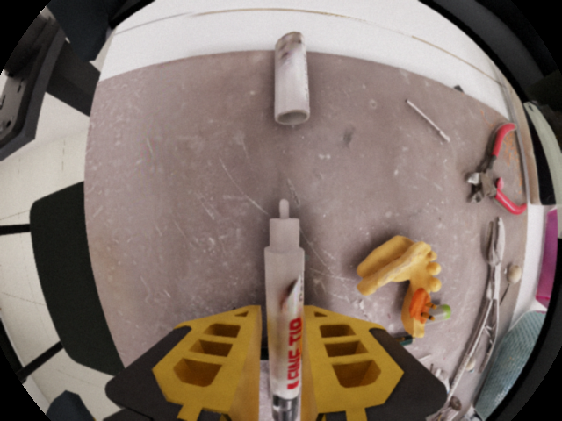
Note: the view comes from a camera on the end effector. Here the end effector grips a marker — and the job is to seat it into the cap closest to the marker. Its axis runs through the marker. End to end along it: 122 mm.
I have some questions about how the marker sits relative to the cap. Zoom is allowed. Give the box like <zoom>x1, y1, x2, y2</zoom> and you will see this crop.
<zoom>180, 30, 440, 290</zoom>
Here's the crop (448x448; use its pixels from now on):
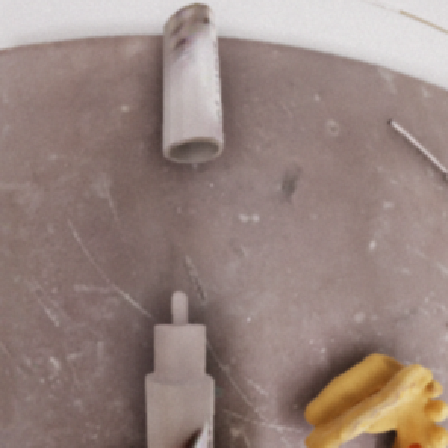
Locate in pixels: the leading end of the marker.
(179, 290)
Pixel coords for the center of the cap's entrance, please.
(193, 151)
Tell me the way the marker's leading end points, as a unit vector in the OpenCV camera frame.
[-0.01, -1.00, -0.03]
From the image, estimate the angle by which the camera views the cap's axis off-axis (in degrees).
67 deg
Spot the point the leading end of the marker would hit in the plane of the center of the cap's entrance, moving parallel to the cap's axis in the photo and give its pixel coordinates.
(179, 139)
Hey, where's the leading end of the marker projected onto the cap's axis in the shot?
(194, 291)
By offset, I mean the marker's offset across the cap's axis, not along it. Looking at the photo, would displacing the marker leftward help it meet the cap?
No
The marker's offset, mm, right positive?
-3.3 mm
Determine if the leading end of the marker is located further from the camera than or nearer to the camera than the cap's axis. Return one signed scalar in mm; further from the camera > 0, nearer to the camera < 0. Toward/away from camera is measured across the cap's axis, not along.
-7.3
